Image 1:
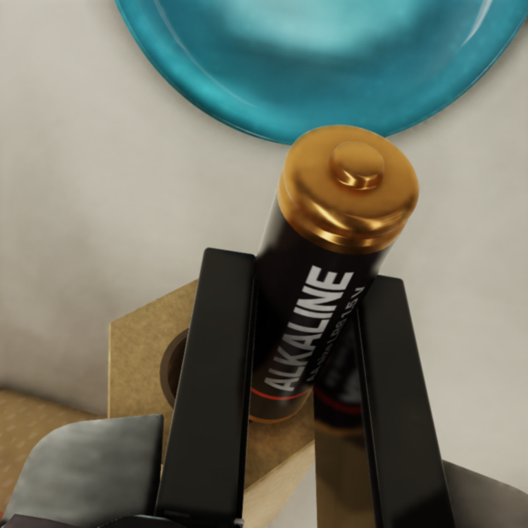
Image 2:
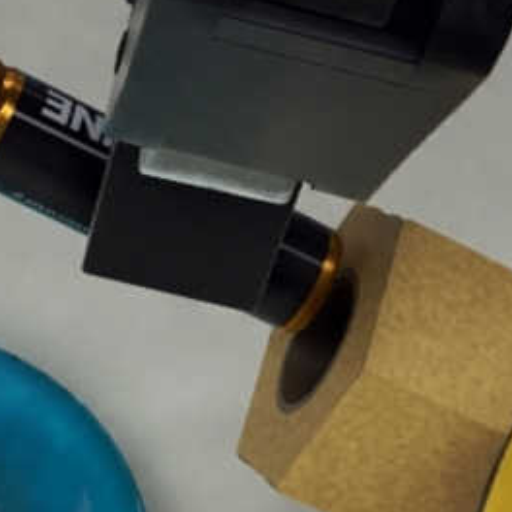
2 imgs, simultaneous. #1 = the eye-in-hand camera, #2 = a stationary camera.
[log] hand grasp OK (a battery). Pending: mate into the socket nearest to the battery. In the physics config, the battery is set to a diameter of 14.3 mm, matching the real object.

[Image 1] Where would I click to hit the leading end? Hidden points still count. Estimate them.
[264, 383]
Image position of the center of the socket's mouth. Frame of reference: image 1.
[220, 372]
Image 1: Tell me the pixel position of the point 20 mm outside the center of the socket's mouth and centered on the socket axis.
[236, 305]
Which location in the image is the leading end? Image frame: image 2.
[316, 285]
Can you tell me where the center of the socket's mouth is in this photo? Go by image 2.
[316, 340]
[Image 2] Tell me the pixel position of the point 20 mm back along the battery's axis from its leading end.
[174, 214]
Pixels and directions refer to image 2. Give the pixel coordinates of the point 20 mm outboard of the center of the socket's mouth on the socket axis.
[171, 272]
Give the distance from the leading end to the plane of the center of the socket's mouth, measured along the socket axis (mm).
1.7
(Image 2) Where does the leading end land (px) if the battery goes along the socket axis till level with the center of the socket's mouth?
[328, 290]
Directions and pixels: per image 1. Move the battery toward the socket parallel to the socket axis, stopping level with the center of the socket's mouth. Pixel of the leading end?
[263, 388]
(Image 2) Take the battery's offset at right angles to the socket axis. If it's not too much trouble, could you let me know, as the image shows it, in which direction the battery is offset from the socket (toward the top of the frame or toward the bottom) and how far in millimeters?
Toward the top of the frame, 6.1 mm
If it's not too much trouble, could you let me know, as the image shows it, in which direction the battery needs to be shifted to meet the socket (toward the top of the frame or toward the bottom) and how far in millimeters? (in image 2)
Toward the bottom of the frame, 6.1 mm
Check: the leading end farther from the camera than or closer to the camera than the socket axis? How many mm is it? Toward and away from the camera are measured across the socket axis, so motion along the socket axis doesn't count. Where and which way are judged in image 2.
4.2 mm farther
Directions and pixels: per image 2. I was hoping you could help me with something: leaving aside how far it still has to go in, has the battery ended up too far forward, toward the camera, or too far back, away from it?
back
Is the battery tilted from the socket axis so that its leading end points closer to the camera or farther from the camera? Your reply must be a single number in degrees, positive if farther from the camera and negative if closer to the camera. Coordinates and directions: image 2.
-0.3
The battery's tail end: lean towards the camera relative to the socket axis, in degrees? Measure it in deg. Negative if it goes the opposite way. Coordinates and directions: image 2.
-0.3
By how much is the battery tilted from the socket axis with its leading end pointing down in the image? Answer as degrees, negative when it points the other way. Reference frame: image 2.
1.0
